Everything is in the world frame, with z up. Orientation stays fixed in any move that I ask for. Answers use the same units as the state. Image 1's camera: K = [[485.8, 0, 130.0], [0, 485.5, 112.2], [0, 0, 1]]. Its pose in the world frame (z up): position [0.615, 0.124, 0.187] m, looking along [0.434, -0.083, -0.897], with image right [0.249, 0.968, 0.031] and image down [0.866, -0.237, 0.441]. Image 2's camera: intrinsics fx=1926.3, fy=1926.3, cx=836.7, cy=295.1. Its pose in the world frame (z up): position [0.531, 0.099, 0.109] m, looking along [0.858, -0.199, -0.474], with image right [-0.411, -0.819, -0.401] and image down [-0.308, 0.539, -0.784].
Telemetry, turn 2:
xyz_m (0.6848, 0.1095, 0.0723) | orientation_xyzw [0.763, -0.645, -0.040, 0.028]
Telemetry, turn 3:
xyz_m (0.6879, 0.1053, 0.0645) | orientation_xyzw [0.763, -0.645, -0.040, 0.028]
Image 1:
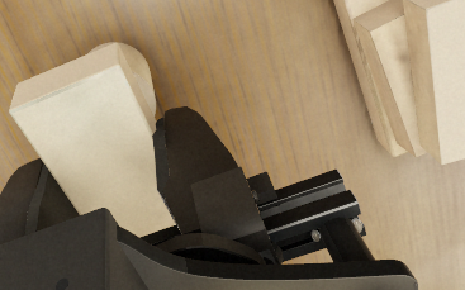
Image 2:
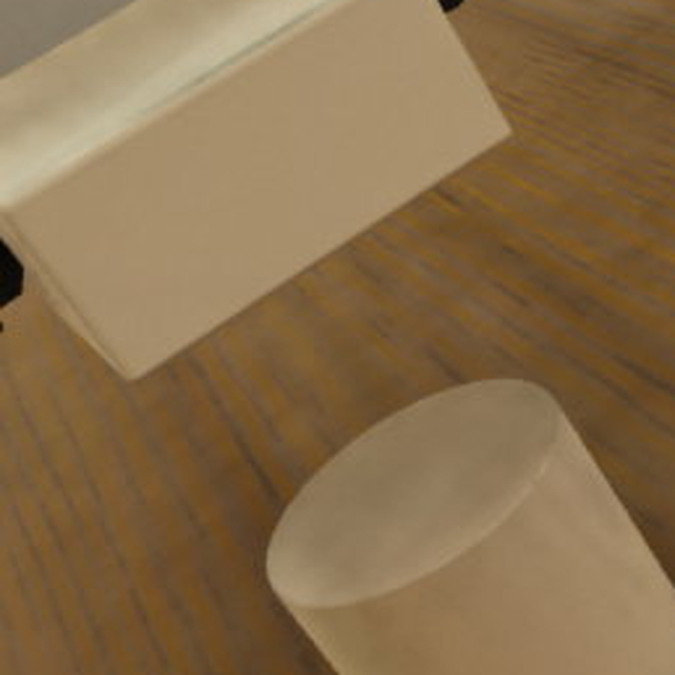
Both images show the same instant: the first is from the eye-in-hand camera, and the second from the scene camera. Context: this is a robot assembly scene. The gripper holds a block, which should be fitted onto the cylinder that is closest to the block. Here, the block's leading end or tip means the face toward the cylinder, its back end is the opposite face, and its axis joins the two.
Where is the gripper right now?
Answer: (0.6879, 0.1053, 0.0645)
